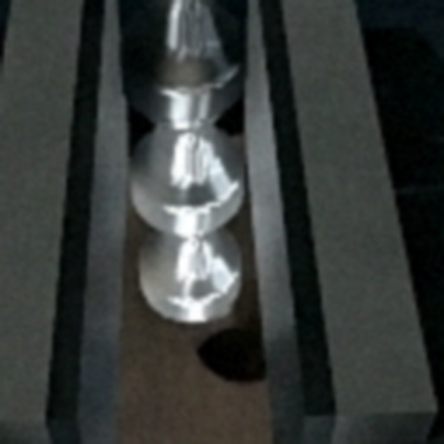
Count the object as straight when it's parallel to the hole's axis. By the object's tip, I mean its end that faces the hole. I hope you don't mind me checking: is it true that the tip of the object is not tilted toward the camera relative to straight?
No
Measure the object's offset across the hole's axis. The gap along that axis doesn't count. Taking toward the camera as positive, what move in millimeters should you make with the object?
-0.7 mm
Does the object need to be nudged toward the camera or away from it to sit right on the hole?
Away from it
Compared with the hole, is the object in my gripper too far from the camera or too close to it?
It's too close to the camera.
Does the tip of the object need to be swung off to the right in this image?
No.
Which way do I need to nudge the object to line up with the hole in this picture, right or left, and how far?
Right, 6.6 mm
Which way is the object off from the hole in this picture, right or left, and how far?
Left, 6.6 mm
